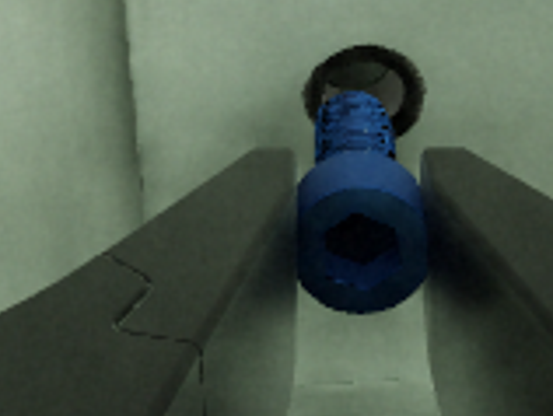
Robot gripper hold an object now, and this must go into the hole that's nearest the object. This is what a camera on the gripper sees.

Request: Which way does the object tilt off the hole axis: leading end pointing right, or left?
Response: Right
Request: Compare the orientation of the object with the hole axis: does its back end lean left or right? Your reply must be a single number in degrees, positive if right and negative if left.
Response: -3.3
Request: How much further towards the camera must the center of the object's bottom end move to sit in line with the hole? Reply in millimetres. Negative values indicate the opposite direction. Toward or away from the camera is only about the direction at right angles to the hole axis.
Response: -1.1
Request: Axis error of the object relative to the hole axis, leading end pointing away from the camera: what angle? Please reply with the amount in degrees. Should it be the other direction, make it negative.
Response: 10.5
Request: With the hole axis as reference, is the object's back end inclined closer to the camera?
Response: Yes
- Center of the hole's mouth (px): [364, 97]
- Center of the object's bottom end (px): [353, 127]
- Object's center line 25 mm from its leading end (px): [360, 237]
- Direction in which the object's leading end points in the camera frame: [0.05, -0.33, 0.94]
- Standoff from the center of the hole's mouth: 6.8 mm
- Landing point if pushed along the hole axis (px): [345, 93]
